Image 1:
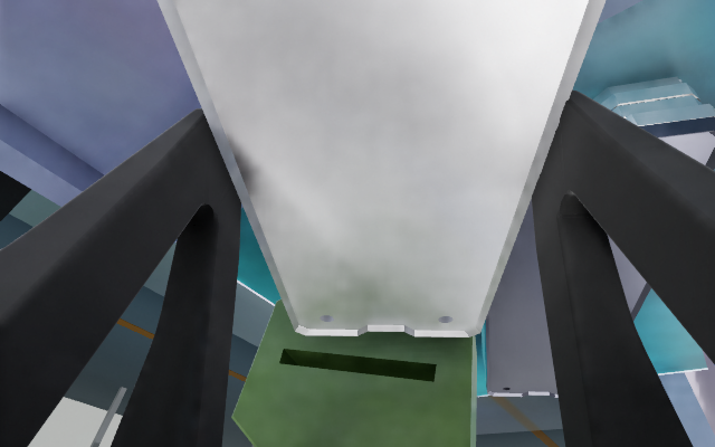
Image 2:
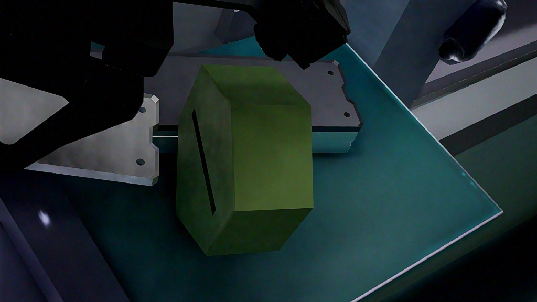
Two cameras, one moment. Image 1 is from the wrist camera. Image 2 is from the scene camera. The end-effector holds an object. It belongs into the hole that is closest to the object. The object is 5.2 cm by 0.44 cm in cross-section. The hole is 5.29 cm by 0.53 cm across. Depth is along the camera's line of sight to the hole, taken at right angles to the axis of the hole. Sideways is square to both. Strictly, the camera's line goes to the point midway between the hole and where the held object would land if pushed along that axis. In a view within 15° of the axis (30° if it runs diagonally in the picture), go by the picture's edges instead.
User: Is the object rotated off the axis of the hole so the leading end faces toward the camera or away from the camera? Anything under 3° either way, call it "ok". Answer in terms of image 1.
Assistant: away
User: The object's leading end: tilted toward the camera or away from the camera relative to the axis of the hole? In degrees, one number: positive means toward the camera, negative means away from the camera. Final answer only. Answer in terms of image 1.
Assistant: -6
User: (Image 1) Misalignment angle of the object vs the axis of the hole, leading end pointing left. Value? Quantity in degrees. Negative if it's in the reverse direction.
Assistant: +9
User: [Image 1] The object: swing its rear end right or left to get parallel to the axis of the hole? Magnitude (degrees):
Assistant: 9° left
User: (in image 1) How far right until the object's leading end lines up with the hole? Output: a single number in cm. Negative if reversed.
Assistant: -1.37
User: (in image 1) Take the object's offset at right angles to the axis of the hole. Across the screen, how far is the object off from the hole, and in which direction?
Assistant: 13.7 mm to the right
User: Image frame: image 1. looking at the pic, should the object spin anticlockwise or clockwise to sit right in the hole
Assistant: clockwise
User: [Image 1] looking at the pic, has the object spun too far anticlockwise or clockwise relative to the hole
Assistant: anticlockwise
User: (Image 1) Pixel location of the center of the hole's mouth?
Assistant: (353, 363)
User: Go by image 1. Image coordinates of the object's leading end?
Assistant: (385, 329)
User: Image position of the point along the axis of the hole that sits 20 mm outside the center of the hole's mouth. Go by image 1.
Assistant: (334, 335)
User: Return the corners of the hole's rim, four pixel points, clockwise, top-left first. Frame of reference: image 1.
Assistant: (283, 348), (436, 364), (435, 382), (278, 363)
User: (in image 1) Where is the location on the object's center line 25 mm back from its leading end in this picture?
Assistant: (384, 281)
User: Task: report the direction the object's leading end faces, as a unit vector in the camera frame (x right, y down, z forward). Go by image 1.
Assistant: [0.07, 0.66, 0.75]
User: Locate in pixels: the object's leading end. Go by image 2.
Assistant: (158, 139)
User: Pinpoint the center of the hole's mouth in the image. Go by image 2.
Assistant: (203, 159)
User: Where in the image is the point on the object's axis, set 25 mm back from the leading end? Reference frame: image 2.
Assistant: (102, 130)
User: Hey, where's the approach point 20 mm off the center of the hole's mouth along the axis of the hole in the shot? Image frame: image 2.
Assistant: (159, 160)
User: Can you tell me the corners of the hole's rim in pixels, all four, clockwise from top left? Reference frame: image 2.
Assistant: (194, 107), (216, 210), (212, 215), (191, 113)
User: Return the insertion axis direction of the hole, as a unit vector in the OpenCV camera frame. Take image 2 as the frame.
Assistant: [0.92, -0.01, 0.40]
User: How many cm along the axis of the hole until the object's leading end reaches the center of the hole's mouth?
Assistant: 1.71 cm
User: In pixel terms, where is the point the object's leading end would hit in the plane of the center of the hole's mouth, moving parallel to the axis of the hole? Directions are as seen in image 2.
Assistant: (195, 138)
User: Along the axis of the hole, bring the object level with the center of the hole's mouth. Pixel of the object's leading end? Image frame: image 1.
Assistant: (396, 354)
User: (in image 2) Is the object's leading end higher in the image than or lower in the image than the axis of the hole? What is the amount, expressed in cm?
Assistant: 0.95 cm higher
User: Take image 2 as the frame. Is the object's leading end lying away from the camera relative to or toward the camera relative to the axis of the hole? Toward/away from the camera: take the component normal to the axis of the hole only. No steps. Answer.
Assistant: away
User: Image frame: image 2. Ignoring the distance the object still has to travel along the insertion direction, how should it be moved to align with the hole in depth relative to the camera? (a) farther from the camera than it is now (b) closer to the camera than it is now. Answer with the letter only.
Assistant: b
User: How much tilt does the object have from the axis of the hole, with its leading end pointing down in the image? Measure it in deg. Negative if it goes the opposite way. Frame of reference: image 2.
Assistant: +9
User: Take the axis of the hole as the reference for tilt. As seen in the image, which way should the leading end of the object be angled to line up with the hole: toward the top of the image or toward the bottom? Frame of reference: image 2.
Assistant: top
